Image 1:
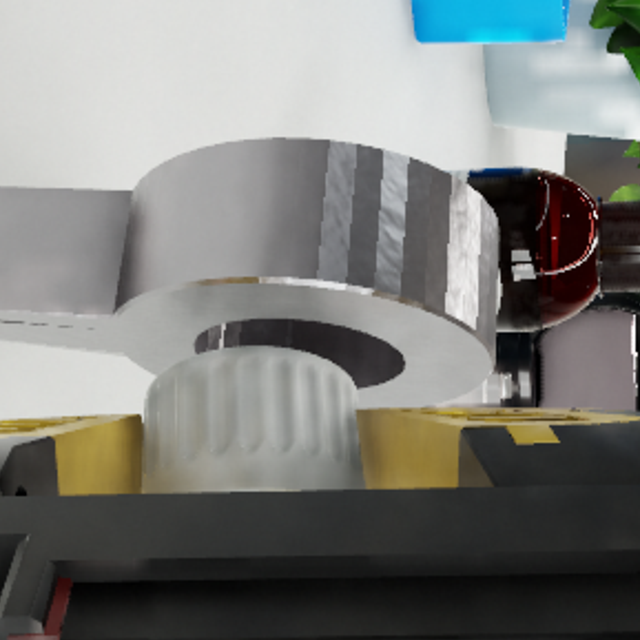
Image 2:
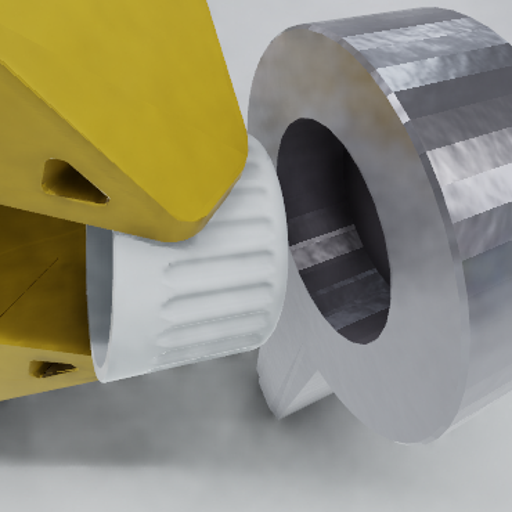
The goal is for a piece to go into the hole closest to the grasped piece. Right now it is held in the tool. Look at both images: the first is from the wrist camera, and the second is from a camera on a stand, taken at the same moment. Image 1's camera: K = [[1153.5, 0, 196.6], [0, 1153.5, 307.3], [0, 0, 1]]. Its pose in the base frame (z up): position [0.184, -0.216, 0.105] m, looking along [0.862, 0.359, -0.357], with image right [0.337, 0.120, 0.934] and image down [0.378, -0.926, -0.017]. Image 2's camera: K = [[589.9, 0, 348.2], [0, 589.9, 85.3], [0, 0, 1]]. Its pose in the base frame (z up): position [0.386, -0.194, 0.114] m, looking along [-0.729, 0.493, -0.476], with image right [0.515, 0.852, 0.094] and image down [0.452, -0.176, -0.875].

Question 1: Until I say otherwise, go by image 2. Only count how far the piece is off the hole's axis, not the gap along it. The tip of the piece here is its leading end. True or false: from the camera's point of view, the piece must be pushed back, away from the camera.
False

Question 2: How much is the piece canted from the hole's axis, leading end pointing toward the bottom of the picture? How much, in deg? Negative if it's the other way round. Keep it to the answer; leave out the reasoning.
11

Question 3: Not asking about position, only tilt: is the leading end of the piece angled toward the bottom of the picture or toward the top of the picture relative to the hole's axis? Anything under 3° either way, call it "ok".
Down
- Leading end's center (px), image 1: (250, 391)
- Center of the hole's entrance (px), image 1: (298, 357)
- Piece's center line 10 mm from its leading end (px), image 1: (252, 458)
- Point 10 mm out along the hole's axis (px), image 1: (292, 423)
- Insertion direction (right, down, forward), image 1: [0.12, -0.93, 0.36]
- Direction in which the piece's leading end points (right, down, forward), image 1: [-0.01, -0.86, 0.50]
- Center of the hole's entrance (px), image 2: (325, 229)
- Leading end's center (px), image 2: (251, 235)
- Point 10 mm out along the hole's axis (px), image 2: (256, 252)
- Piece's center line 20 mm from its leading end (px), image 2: (98, 251)
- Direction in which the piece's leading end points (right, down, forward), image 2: [0.87, 0.02, 0.49]
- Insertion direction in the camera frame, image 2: [0.85, -0.18, 0.49]
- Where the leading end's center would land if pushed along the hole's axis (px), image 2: (299, 220)
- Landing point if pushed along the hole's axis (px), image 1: (256, 340)

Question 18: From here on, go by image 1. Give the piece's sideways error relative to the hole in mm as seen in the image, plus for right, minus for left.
-6.2 mm

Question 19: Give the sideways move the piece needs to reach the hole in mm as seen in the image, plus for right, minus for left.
+6.2 mm

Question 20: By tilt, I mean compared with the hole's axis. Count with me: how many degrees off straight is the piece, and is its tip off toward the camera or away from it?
9 degrees, away from the camera.

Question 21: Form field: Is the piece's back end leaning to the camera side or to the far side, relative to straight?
The back end leans 9° to the camera side.
